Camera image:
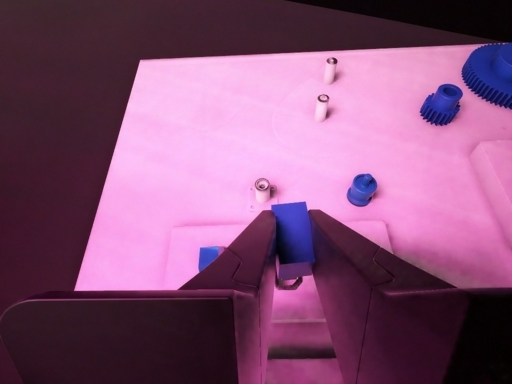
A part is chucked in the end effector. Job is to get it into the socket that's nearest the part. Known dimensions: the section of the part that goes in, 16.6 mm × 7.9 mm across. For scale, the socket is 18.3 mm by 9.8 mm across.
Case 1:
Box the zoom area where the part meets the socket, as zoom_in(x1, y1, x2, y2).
zoom_in(210, 220, 360, 370)
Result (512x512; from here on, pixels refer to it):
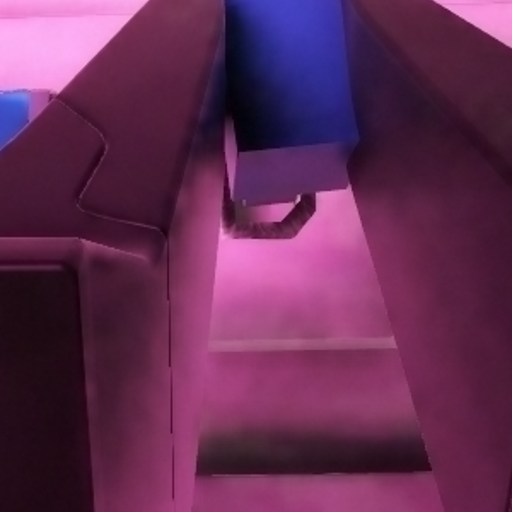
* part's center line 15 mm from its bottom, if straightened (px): [274, 85]
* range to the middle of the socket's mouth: 16.1 cm
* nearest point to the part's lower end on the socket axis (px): [277, 73]

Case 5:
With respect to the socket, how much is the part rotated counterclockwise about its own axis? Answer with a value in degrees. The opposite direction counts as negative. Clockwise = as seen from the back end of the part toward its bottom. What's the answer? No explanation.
5
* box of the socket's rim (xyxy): [229, 101, 300, 222]
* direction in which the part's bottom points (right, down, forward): [0.03, 0.52, 0.85]
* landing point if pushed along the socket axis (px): [256, 210]

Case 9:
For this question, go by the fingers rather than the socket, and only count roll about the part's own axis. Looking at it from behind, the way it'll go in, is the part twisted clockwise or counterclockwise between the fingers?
counterclockwise

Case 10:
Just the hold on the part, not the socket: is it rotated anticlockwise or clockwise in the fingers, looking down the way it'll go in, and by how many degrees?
Anticlockwise, 6°

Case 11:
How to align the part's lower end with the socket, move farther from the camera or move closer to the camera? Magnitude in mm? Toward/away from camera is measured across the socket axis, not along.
7.6 mm farther

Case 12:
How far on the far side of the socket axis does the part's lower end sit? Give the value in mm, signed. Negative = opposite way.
-7.6
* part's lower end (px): [267, 132]
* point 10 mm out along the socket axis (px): [268, 137]
